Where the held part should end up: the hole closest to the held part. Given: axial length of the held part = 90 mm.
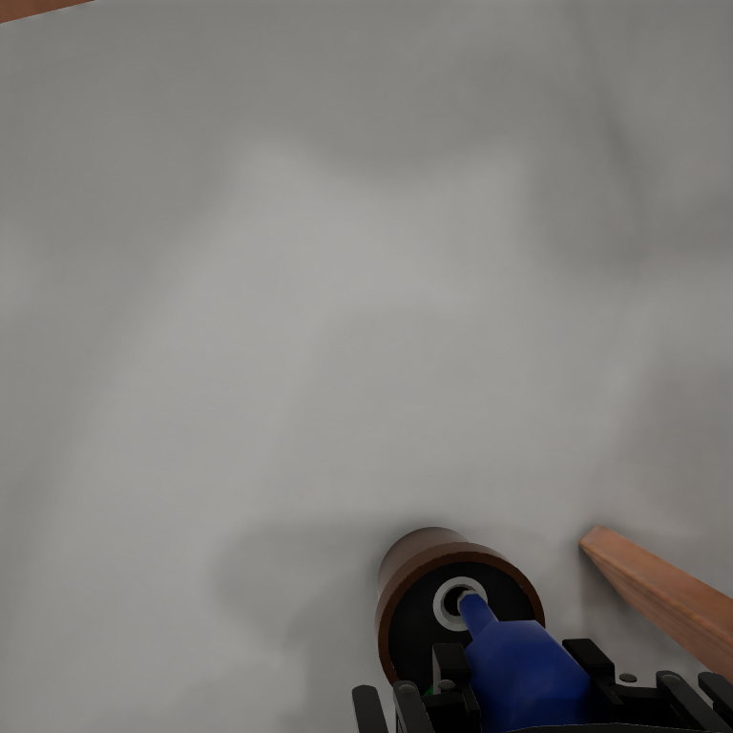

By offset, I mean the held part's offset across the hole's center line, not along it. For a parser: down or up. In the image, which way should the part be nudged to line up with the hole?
down
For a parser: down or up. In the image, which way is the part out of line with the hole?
up
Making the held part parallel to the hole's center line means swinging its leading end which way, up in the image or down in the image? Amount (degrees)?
6° up
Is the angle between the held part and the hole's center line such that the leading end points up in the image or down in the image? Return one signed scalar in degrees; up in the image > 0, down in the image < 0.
-6
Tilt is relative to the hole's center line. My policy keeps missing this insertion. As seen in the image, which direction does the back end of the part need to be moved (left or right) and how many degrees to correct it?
Right, 5 degrees
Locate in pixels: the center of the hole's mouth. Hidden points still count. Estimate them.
(460,604)
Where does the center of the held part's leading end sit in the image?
(468,601)
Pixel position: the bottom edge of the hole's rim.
(460,622)
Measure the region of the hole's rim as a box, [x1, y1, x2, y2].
[441, 585, 478, 622]
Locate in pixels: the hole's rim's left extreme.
(441,605)
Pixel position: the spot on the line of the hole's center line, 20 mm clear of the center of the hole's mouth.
(475,628)
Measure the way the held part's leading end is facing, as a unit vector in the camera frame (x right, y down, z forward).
[-0.04, 0.04, 1.00]
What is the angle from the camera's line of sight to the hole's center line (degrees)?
29
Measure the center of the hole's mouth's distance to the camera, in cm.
26.7 cm
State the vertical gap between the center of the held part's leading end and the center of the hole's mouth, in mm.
1.6
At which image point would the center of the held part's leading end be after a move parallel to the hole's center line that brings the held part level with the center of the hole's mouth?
(467,599)
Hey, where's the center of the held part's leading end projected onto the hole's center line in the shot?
(461,605)
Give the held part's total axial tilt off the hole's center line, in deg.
8
